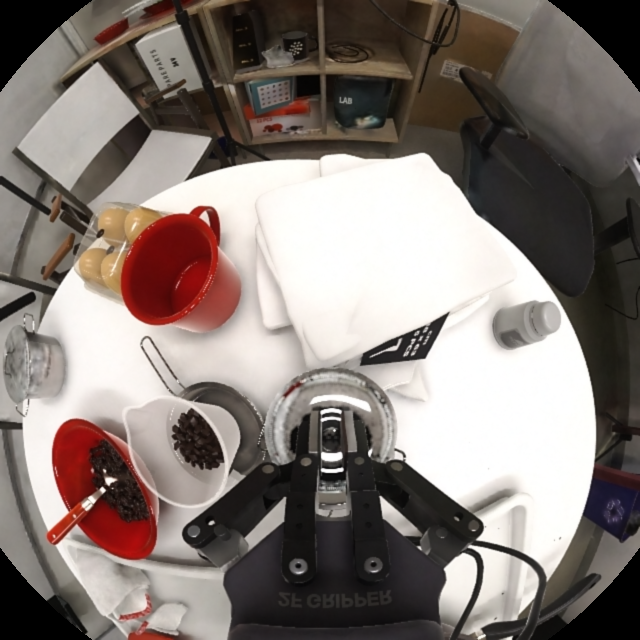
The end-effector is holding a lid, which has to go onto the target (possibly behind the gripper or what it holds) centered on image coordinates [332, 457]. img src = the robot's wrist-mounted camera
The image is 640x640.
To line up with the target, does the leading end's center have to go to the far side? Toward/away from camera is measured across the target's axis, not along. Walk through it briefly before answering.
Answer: Leading end at (331, 433), target at (332, 457)
Gap along the axis ≈ 15.0 mm
Pushed straight on, it lands at (330, 428)
Its miss has a component of 28.6 px to the near side
Scale that way ≈ 1.23 px/mm
Offset = 28.6 / 1.23 = 23.3 mm
Answer: Yes
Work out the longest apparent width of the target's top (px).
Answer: 126 px
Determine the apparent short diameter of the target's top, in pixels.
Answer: 113 px
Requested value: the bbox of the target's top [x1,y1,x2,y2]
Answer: [269, 396, 394, 510]
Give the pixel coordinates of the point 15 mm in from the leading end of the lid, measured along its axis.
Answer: (331, 438)
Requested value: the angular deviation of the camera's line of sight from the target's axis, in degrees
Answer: 19°
